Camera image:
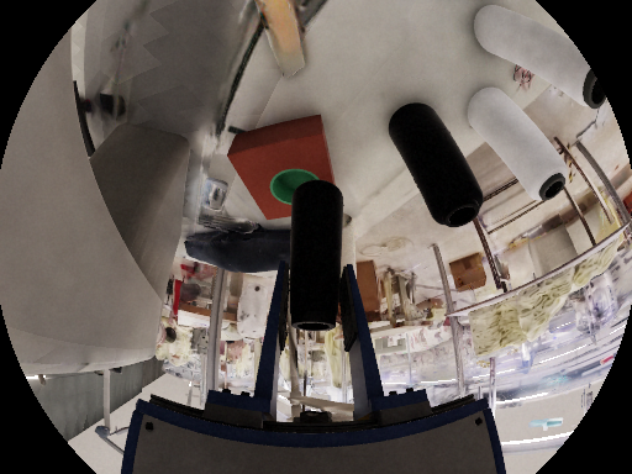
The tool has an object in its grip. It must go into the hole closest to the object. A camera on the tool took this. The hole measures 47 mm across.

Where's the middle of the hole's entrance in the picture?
(296, 188)

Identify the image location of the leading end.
(317, 197)

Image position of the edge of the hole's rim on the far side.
(296, 203)

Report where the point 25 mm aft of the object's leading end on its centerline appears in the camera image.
(317, 217)

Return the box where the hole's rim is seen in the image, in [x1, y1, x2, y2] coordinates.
[272, 170, 319, 203]

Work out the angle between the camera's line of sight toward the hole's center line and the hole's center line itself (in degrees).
46

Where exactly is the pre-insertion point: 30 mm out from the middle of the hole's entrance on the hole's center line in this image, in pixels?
(295, 212)

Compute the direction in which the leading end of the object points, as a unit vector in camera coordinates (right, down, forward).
[0.03, -0.81, 0.59]

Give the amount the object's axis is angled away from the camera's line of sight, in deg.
44

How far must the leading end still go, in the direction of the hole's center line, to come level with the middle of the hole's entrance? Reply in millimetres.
21 mm

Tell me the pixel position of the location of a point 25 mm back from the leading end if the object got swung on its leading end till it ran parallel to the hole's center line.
(318, 219)

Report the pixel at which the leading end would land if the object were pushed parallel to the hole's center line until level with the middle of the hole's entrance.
(317, 181)

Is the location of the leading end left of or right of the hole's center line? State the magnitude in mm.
21 mm right

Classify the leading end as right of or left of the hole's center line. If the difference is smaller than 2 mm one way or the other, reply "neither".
Right

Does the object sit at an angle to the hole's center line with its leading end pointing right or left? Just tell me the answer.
Right

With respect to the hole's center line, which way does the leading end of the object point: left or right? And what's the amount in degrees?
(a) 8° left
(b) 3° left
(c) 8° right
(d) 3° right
d

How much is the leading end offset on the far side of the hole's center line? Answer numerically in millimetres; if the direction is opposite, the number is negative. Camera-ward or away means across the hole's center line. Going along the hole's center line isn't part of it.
-11

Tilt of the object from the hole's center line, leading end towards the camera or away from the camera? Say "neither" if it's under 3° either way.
Away

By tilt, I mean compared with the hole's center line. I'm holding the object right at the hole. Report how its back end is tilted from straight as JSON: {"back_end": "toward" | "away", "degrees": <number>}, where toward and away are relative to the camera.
{"back_end": "toward", "degrees": 4}
